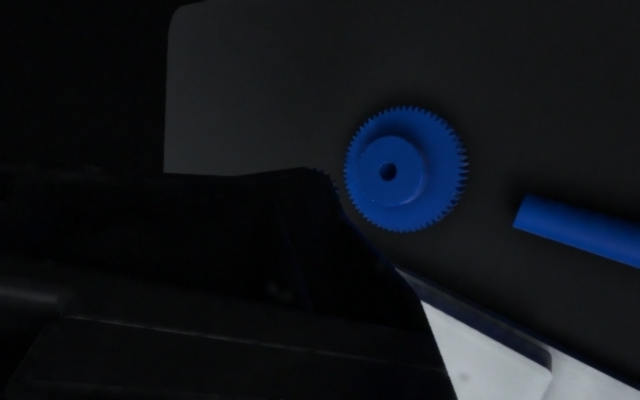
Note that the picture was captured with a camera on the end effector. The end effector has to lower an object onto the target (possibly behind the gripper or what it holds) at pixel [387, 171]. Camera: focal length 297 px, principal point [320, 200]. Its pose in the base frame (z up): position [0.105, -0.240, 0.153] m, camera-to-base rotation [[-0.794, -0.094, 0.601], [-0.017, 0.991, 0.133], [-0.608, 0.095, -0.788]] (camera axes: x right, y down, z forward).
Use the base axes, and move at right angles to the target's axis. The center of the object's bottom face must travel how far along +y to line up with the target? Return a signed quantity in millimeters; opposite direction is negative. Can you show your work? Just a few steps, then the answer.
Move toward the bottom of the picture ≈ -7.3 mm, along [-0.13, 0.99, 0.00]
Move to the far side ≈ -17.9 mm, along [0.99, 0.13, 0.00]
y: -7.3 × 0.99 + -17.9 × 0.13 = -9.6 mm
So: -9.6

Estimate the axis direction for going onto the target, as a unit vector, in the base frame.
[0.00, 0.00, -1.00]

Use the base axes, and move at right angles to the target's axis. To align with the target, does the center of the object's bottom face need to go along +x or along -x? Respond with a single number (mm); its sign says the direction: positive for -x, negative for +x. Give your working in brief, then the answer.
Move toward the bottom of the picture ≈ -7.3 mm, along [-0.13, 0.99, 0.00]
Move to the far side ≈ -17.9 mm, along [0.99, 0.13, 0.00]
x: -7.3 × -0.13 + -17.9 × 0.99 = -16.8 mm
So: +16.8

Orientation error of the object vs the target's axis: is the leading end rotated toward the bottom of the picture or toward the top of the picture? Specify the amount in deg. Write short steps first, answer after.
Leading end at [316, 193]
10 mm back along its center line: [304, 201]
If it were straight, that would be at [301, 195]
The difference has a component of 5.8 px toward the bottom of the picture
At about 2.5 px/mm, that's 5.8 / 2.5 = 2.3 mm
Its back end leans asin(2.3 / 10) = 13° that way, so its leading end points toward the top of the picture
So: Up, 13 degrees

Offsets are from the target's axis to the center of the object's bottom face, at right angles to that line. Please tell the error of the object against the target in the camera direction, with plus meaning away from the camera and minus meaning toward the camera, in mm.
+17.9 mm

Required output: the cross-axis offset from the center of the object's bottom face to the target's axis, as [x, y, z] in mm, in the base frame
[-16.7, -9.6, 0.0]

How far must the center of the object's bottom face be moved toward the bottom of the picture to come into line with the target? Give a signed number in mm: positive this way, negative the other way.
-7.3

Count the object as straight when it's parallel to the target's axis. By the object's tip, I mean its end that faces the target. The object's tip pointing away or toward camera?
away

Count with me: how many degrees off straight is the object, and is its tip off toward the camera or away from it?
7 degrees, away from the camera.

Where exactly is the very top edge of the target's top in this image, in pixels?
[384, 135]

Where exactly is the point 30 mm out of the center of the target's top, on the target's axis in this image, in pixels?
[354, 172]

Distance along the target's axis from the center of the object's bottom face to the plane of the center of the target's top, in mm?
32.8 mm

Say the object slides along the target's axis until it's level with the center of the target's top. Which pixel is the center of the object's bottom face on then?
[356, 188]

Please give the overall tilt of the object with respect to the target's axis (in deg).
15 degrees
